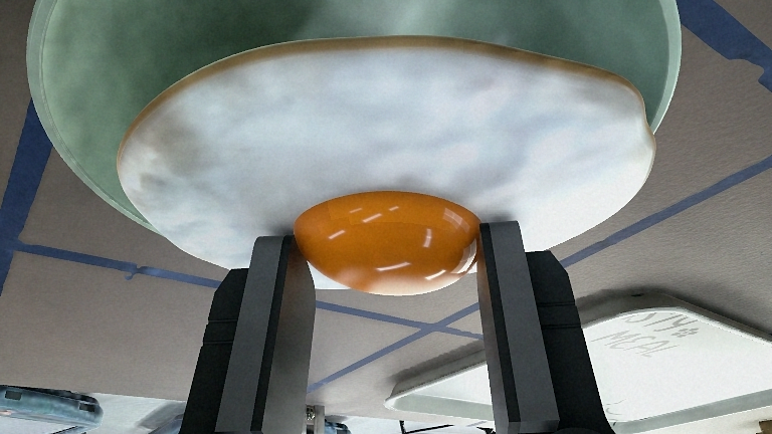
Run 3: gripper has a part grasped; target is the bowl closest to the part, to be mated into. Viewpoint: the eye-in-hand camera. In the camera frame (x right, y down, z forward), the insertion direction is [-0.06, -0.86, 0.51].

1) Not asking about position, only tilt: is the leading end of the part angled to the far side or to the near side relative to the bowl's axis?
near side
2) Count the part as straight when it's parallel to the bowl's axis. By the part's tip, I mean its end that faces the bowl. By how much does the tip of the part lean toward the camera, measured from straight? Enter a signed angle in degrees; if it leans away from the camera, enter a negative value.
7°
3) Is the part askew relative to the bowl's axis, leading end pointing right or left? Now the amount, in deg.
right, 1 degree
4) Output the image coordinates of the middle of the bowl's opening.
[364, 148]
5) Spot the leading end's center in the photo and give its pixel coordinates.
[391, 193]
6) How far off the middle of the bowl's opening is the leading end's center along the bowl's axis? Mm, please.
11.1 mm
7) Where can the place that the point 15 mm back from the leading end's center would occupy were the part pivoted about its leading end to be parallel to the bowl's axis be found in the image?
[396, 263]
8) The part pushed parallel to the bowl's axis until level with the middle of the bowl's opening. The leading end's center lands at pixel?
[387, 147]
